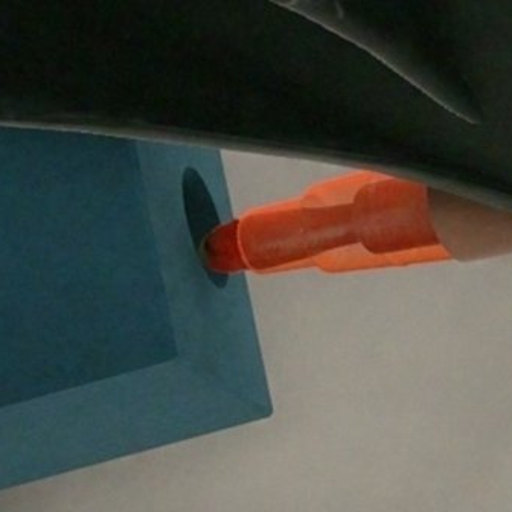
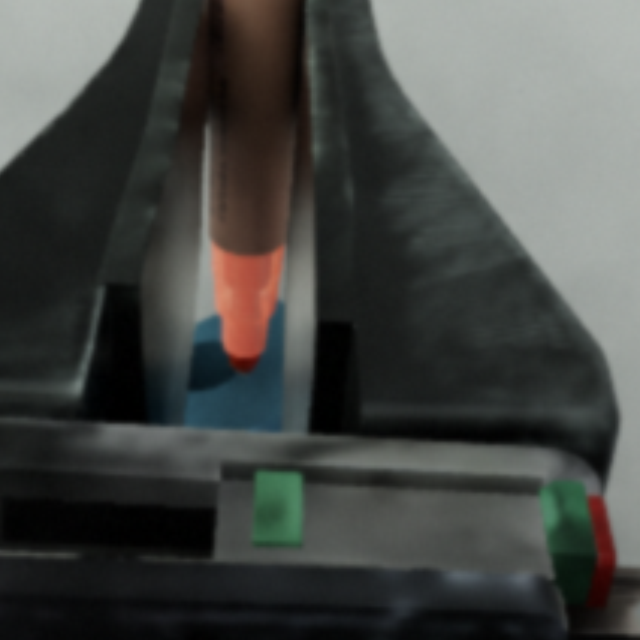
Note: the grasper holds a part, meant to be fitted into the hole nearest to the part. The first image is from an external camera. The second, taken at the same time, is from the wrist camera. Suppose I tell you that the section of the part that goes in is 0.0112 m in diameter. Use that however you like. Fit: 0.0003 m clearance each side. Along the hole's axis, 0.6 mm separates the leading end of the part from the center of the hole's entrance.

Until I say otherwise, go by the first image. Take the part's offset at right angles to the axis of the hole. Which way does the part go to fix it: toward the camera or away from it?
Away from the camera, 6.9 mm.
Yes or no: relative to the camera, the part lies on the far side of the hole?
No
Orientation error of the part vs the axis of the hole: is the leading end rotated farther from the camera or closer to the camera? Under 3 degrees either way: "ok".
farther
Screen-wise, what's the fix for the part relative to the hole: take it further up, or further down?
Take it further up on the screen.
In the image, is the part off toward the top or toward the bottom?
Bottom
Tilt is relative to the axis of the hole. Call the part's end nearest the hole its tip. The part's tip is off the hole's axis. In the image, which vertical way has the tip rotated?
Up
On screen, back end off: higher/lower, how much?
Lower, 4°
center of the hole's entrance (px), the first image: (205, 227)
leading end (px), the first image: (200, 255)
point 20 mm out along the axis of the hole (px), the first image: (407, 170)
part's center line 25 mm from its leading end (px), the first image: (438, 208)
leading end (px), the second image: (244, 371)
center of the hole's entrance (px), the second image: (203, 365)
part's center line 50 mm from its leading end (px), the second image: (255, 86)
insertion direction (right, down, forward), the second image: [0.17, 0.87, 0.47]
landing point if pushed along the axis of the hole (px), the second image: (245, 374)
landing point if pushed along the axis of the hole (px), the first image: (193, 257)
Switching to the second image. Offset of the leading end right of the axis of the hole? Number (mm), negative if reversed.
5.5
